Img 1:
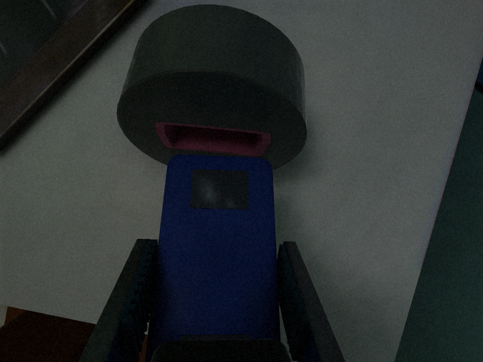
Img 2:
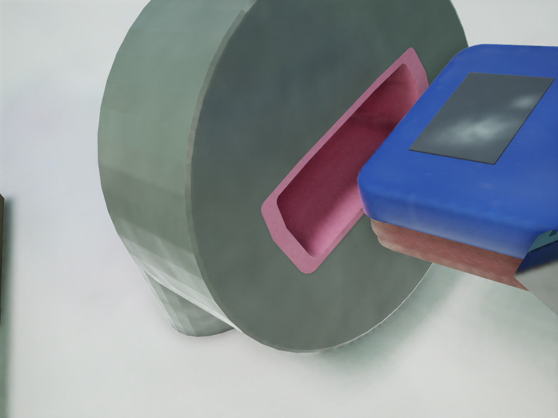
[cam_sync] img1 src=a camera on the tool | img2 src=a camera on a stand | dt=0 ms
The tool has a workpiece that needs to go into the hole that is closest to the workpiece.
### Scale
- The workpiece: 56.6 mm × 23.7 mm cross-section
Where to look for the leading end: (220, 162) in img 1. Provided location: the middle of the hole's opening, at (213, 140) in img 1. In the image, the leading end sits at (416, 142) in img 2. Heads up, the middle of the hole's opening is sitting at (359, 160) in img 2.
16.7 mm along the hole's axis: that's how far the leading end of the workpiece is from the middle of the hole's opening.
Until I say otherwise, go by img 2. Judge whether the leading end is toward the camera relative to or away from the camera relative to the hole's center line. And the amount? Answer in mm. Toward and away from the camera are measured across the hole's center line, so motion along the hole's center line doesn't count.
0 mm

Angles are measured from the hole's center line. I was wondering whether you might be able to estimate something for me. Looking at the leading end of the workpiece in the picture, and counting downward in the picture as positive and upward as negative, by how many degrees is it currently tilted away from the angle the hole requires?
+2°

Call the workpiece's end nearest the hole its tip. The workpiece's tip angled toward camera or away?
toward

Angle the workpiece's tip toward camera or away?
away

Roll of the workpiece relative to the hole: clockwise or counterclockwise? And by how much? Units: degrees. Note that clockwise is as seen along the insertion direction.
clockwise, 1 deg

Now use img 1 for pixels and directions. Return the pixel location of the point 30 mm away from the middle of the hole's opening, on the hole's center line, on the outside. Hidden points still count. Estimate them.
(208, 186)

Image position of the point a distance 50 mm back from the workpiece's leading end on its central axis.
(217, 253)

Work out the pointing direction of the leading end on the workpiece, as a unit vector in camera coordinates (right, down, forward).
[0.00, -0.93, 0.37]

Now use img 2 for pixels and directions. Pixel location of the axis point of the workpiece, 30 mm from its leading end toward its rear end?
(533, 161)

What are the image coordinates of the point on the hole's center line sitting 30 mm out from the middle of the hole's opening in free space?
(453, 182)

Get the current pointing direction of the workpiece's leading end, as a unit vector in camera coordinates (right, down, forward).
[-0.70, -0.20, 0.68]

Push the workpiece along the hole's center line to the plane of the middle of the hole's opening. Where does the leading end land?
(366, 132)

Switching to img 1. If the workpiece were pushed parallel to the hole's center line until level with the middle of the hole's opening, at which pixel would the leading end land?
(223, 137)
